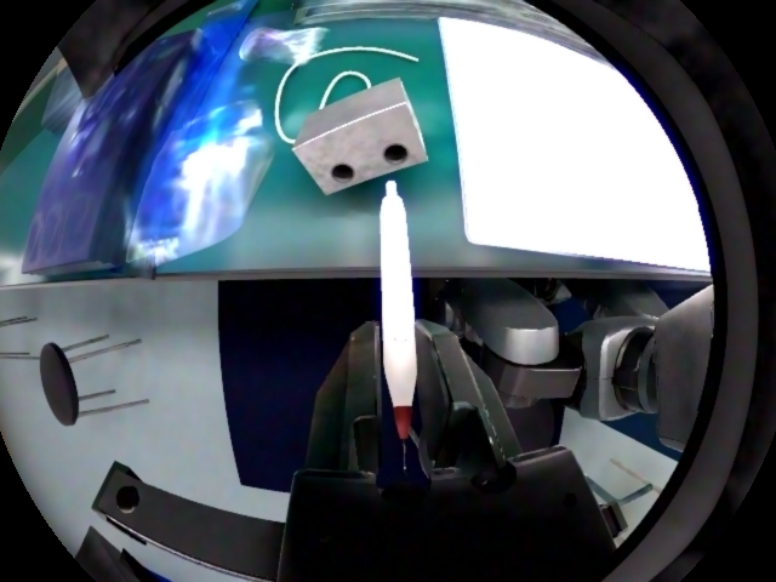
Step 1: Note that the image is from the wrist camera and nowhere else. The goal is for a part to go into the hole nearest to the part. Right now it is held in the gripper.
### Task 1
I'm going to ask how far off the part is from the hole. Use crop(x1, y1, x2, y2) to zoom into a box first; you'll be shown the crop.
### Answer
crop(290, 90, 450, 250)
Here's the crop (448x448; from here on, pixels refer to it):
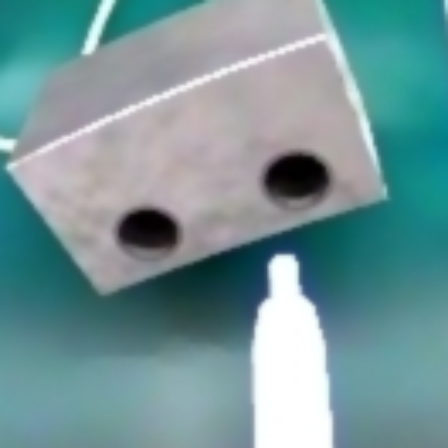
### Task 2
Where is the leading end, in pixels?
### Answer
[283, 264]
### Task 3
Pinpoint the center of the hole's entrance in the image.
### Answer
[297, 180]
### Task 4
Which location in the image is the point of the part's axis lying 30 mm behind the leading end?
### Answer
[290, 382]
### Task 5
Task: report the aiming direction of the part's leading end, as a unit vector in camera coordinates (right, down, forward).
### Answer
[-0.03, -0.88, 0.48]
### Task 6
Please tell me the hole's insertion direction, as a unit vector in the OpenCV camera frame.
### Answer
[-0.03, -0.86, 0.51]
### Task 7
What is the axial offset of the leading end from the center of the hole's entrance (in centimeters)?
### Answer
2.9 cm
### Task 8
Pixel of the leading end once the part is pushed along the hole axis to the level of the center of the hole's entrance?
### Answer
[278, 184]
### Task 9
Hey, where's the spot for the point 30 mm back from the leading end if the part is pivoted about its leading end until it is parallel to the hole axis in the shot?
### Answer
[290, 377]
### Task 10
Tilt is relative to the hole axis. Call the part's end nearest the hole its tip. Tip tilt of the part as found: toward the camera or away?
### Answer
As found, the tip is tilted 2.3° toward the camera.
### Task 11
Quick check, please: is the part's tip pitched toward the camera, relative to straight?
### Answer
Yes
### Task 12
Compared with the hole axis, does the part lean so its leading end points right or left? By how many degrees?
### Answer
right, 0.3°
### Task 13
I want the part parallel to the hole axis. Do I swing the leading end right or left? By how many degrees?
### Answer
left, 0.3°
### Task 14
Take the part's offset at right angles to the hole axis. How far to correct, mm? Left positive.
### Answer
-4 mm
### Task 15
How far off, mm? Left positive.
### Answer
4 mm
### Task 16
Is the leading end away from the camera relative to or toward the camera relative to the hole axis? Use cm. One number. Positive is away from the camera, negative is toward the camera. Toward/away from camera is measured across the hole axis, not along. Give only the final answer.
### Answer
0.1
